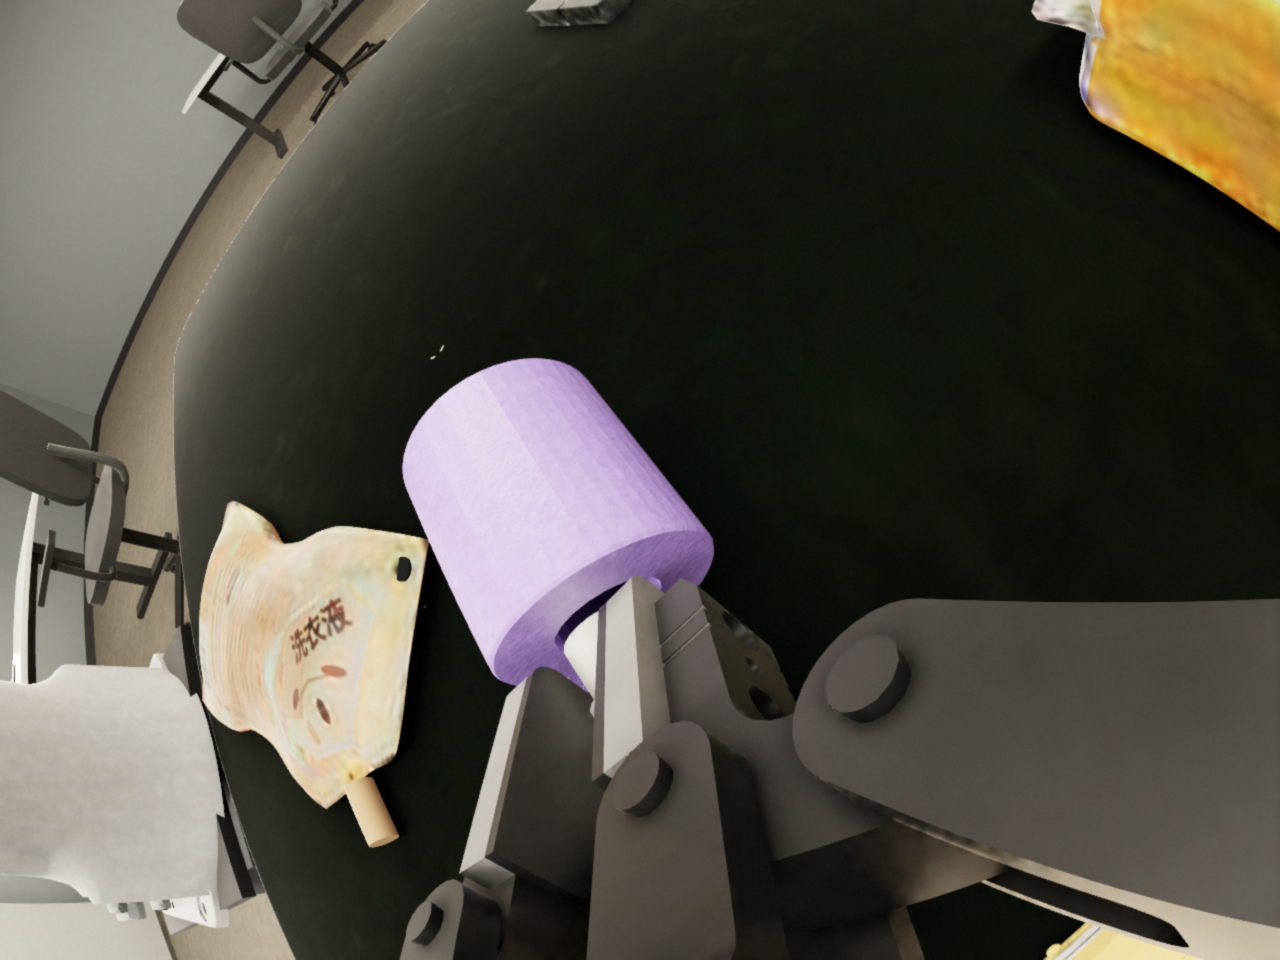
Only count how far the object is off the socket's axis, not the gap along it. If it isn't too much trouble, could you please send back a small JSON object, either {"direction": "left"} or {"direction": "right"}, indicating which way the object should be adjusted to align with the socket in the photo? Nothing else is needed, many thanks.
{"direction": "right"}

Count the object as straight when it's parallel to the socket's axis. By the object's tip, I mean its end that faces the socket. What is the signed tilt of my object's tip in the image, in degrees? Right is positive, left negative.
-2°

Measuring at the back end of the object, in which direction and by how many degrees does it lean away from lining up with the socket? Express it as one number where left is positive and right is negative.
-2°

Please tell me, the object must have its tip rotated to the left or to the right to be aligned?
To the right.
